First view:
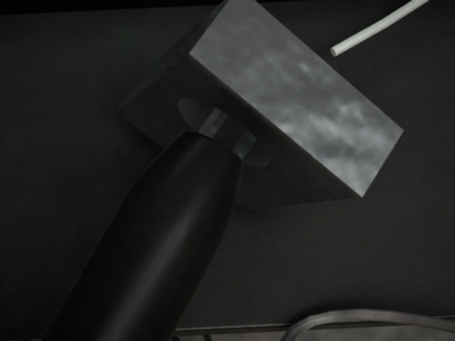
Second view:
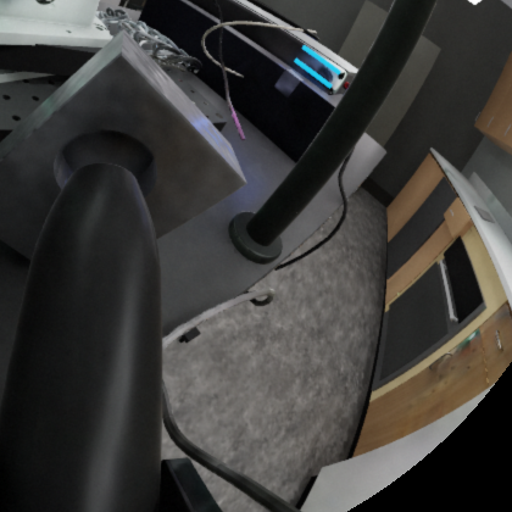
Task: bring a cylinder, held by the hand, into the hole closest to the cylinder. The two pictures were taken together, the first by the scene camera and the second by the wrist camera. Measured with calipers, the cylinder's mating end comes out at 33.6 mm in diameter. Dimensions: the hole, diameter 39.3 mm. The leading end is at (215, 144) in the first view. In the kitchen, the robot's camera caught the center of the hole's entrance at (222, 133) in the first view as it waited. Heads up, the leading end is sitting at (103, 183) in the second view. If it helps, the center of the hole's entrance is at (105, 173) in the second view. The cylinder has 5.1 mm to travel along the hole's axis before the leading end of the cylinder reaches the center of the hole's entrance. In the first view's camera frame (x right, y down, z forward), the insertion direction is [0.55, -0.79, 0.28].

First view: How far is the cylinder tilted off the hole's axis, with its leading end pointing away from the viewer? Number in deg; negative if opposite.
-8

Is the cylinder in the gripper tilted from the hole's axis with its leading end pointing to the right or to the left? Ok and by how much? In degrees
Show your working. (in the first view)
Leading end at (215, 144)
50 mm back along its center line: (146, 266)
If it were straight, that would be at (134, 258)
The difference has a component of 14.2 px to the right
At about 2.88 px/mm, that's 14.2 / 2.88 = 4.9 mm
Its rear end leans asin(4.9 / 50) = 6° that way, so its leading end points to the left
So: left, 6°
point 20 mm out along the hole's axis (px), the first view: (192, 177)
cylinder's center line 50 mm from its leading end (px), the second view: (90, 314)
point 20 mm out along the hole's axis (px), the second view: (100, 210)
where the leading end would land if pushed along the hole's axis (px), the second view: (104, 174)
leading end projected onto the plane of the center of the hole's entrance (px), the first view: (223, 134)
